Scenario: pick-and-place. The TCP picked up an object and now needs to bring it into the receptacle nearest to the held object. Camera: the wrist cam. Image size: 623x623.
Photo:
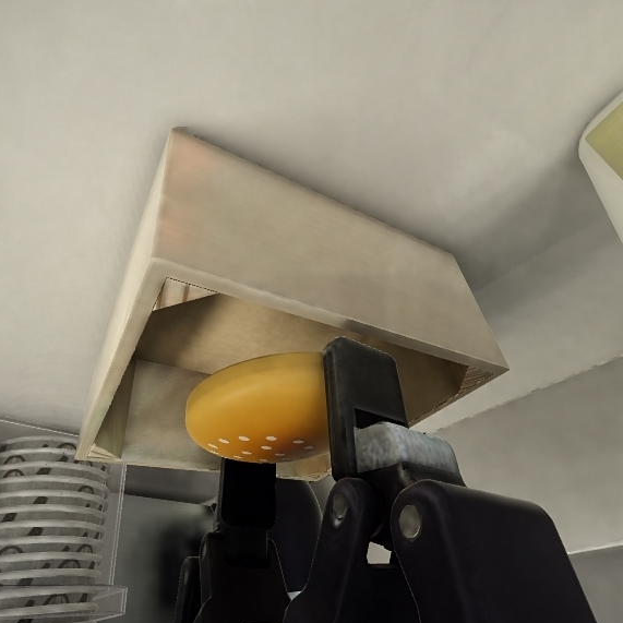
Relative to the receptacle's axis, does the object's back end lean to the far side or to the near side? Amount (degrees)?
4° to the far side

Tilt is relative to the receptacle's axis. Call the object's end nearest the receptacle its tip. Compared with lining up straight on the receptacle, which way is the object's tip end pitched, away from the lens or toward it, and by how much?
Toward the lens, 4°

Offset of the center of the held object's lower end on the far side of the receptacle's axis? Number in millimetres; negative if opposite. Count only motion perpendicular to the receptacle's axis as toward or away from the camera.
-28

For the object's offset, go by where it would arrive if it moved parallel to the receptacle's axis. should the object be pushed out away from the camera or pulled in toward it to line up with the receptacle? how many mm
pushed out away from the camera, 28 mm

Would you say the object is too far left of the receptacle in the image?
No

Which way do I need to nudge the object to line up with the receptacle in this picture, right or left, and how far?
Left, 7 mm

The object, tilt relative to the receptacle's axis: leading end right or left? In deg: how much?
1° left

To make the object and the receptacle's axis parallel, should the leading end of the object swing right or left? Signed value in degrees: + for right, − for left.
+1

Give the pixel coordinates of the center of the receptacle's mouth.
(271, 419)

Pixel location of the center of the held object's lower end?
(286, 398)

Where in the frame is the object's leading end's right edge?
(382, 387)

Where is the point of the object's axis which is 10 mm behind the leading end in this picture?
(289, 426)

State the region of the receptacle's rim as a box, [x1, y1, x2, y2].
[86, 275, 493, 478]

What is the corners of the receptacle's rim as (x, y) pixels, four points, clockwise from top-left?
(166, 275), (493, 372), (314, 478), (86, 458)

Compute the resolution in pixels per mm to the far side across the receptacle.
1.1

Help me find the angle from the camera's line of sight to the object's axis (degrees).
66

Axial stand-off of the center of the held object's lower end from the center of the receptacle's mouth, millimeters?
6 mm

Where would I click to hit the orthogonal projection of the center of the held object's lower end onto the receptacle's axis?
(272, 432)

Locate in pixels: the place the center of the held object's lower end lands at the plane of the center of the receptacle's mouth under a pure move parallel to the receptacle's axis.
(284, 384)

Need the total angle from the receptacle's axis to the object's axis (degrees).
4
